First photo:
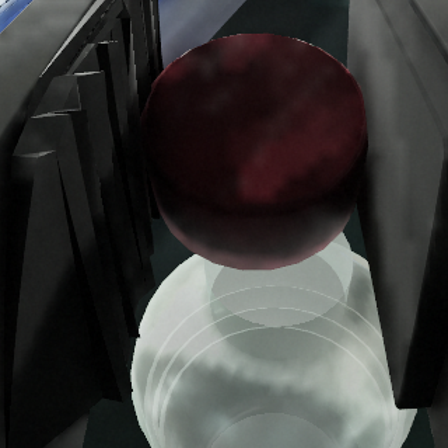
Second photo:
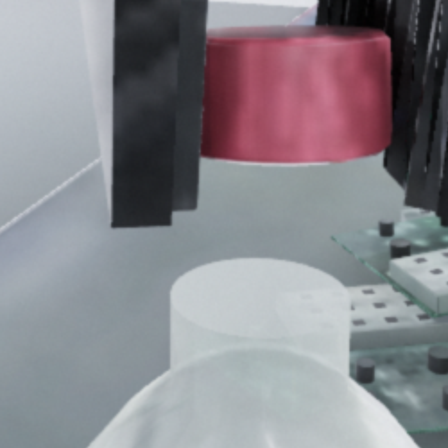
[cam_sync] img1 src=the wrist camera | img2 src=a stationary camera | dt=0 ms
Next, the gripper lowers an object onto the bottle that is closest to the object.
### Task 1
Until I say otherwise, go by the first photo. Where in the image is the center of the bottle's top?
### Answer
(278, 259)
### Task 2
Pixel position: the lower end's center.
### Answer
(256, 180)
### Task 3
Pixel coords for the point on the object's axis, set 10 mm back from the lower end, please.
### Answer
(255, 132)
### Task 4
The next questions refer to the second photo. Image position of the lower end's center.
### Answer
(284, 147)
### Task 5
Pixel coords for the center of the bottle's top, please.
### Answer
(259, 294)
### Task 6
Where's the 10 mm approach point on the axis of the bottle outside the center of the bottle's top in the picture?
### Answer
(261, 216)
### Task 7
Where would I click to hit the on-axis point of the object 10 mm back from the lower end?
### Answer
(283, 64)
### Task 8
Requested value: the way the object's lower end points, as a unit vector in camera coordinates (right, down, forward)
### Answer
[0.02, 1.00, 0.03]
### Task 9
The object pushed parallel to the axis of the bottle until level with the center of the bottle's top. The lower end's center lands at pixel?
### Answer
(281, 291)
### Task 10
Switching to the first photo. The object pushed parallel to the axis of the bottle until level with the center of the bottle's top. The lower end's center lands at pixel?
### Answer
(259, 262)
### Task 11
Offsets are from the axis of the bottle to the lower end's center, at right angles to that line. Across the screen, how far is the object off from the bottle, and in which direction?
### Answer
2.8 mm to the left
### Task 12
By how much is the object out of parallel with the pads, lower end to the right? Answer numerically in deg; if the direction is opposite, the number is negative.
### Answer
0
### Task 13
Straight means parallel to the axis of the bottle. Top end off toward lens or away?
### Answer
toward
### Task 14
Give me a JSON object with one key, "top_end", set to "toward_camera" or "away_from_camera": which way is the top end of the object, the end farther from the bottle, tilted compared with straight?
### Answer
{"top_end": "toward_camera"}
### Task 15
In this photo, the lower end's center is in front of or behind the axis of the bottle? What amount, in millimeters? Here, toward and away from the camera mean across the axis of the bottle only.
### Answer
in front, 0.5 mm
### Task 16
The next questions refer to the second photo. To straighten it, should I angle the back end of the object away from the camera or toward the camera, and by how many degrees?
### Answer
Toward the camera, 8 degrees
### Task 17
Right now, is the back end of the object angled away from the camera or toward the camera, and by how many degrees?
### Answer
Away from the camera, 8 degrees
